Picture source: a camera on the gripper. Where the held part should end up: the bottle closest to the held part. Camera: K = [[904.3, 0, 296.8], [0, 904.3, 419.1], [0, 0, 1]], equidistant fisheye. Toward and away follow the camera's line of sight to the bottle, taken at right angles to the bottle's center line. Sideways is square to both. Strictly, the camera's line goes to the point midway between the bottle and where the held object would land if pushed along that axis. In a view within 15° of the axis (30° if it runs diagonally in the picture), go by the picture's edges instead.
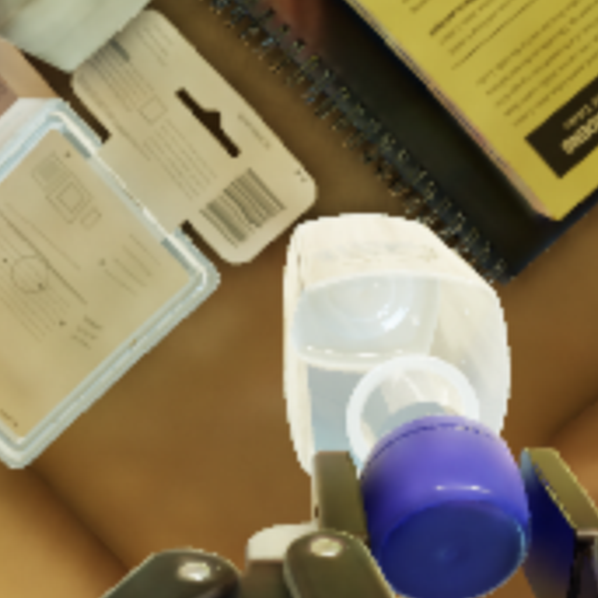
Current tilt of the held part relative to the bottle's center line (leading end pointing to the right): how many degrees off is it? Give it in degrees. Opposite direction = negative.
+6.2
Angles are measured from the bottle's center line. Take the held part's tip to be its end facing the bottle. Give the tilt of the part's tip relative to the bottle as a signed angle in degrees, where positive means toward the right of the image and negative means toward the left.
+6.2°
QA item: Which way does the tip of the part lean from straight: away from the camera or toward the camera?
The tip leans 13.6° toward the camera.
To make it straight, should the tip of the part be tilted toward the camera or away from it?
The tip should be tilted 13.6° away from the camera.
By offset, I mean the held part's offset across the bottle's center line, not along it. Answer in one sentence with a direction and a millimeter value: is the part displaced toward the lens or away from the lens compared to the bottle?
It is displaced 7.7 mm toward the lens.
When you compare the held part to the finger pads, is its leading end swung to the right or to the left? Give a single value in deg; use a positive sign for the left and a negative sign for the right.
-0.4
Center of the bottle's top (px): (423, 448)
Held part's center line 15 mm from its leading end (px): (446, 527)
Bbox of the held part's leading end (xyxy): [359, 411, 512, 532]
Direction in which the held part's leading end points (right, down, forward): [-0.01, -0.58, 0.82]
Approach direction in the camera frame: [-0.02, -0.35, 0.94]
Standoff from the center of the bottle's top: 31.5 mm
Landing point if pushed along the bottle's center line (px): (414, 418)
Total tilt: 14.9 degrees
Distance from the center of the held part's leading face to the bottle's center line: 7.7 mm
